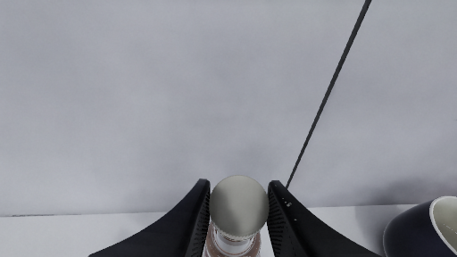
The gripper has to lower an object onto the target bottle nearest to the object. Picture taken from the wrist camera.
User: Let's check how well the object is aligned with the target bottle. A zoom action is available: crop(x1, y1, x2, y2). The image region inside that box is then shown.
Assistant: crop(190, 157, 290, 257)
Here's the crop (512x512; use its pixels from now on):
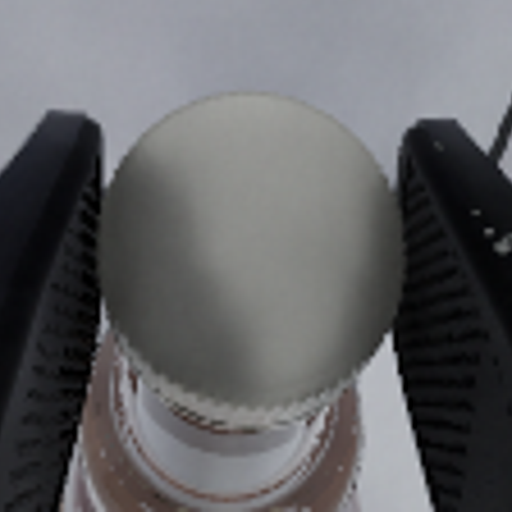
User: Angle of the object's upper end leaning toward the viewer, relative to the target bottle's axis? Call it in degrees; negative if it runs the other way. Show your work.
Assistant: If it were straight, the object would be seen about 25° from end-on
It's seen about 13° from end-on
Its upper end leans 25 - 13 = 12° toward the viewer, so its bottom points away from the viewer
Answer: 12
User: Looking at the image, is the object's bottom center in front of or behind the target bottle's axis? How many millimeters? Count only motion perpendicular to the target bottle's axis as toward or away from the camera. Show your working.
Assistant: Bottom at (245,271), target bottle at (231,335)
Gap along the axis ≈ 8.6 mm
Pushed straight on, it lands at (240,303)
Its miss has a component of 32.9 px away from the viewer
Scale that way ≈ 8.65 px/mm
Offset = 32.9 / 8.65 = 3.8 mm
Answer: Behind, 3.8 mm
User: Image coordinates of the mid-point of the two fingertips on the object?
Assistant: (249,182)
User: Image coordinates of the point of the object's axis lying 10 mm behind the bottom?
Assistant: (249,248)
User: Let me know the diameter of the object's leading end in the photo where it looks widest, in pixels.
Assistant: 300 px
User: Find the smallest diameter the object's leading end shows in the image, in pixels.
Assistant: 284 px
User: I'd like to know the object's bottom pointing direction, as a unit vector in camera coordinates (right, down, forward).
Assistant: [0.00, 0.55, 0.84]
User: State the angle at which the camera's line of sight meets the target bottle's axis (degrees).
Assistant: 22 deg
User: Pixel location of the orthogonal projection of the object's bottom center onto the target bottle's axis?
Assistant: (236,303)
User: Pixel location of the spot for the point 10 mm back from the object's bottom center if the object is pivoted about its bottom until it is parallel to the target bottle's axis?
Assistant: (252,229)
